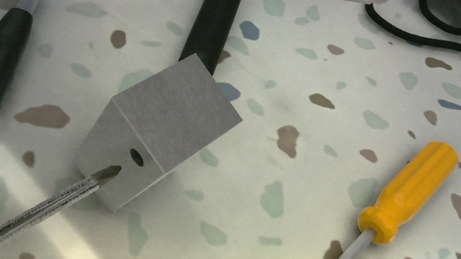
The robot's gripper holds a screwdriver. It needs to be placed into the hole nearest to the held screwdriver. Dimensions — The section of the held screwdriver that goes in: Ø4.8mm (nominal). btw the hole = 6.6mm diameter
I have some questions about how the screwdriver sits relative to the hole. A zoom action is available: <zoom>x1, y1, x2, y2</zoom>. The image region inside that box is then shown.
<zoom>50, 120, 170, 240</zoom>
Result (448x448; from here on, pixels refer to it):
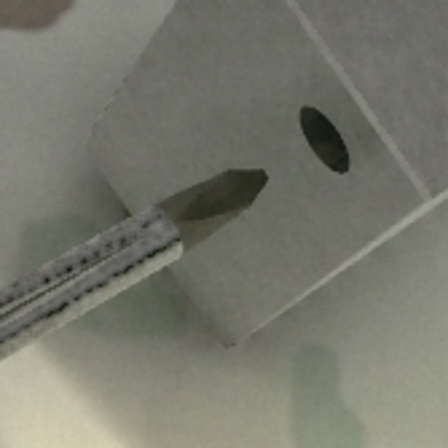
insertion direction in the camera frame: [0.68, -0.47, 0.56]

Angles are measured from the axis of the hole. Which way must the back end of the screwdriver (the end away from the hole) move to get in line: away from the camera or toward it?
Away from the camera

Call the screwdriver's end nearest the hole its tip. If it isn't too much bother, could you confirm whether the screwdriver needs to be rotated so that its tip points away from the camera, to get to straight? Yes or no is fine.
No

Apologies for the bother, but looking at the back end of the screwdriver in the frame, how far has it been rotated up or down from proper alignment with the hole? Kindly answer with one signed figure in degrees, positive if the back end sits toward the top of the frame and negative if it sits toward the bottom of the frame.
+3°

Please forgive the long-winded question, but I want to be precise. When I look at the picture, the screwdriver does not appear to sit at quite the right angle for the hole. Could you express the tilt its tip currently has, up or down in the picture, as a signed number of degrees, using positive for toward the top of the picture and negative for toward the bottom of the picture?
-3°
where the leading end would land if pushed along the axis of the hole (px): [295, 155]
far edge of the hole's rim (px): [311, 148]
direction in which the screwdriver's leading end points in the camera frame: [0.62, -0.39, 0.68]
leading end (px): [264, 175]
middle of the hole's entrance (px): [324, 140]
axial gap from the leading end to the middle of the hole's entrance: 3.3 mm
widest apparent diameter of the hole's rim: 79 px
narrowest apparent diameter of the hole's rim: 32 px

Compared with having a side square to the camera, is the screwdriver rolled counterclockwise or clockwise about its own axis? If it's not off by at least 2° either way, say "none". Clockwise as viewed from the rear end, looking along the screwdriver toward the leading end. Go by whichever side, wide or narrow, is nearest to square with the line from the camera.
counterclockwise

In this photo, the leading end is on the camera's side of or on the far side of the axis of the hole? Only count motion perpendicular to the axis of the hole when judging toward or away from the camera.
far side

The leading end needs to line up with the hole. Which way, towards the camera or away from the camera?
towards
